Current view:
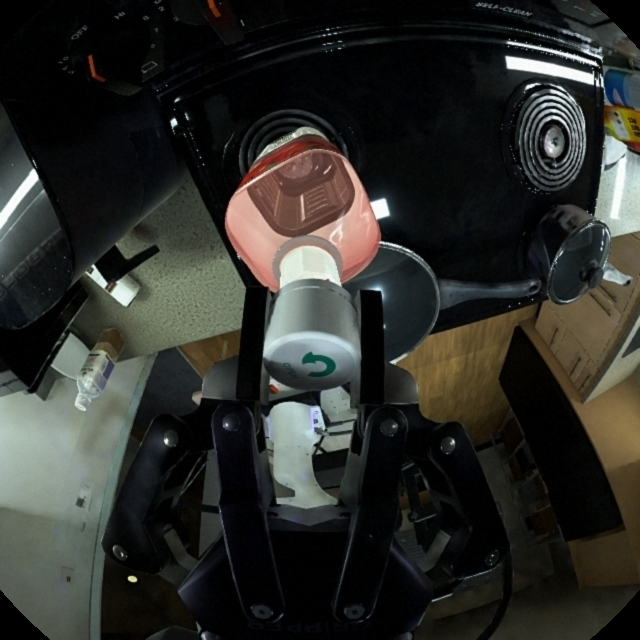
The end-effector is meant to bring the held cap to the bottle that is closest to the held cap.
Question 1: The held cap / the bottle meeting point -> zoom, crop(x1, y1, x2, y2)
crop(230, 210, 400, 380)
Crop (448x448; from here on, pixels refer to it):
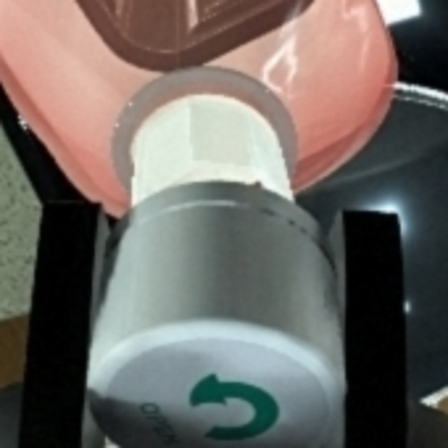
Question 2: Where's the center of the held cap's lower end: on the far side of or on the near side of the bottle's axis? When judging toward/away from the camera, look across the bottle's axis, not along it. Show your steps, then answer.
Leading end at [219, 273], bottle at [213, 231]
Gap along the axis ≈ 14.9 mm
Pushed straight on, it lands at [213, 210]
Its miss has a component of 21.4 px to the near side
Scale that way ≈ 5.36 px/mm
Offset = 21.4 / 5.36 = 4.0 mm
Answer: Near side
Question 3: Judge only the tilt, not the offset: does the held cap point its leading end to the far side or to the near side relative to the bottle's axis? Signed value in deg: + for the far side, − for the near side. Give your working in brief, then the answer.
If it were straight, the held cap would be seen about 40° from end-on
It's seen about 44° from end-on
Its tail end leans 44 - 40 = 4° to the far side, so its leading end points to the near side
Answer: -4
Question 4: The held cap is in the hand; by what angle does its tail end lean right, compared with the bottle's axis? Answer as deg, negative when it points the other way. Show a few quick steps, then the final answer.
Leading end at [219, 273]
20 mm back along its center line: [216, 392]
If it were straight, that would be at [229, 384]
The difference has a component of 13.5 px left
At about 8.65 px/mm, that's 13.5 / 8.65 = 1.6 mm
Its tail end leans asin(1.6 / 20) = 5° that way, so its leading end points right
Answer: -5
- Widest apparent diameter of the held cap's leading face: 232 px
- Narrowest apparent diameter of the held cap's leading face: 169 px
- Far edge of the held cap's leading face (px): [226, 350]
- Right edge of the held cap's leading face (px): [336, 269]
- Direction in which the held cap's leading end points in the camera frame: [0.00, -0.71, 0.71]
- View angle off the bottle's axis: 37°
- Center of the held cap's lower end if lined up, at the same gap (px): [219, 295]
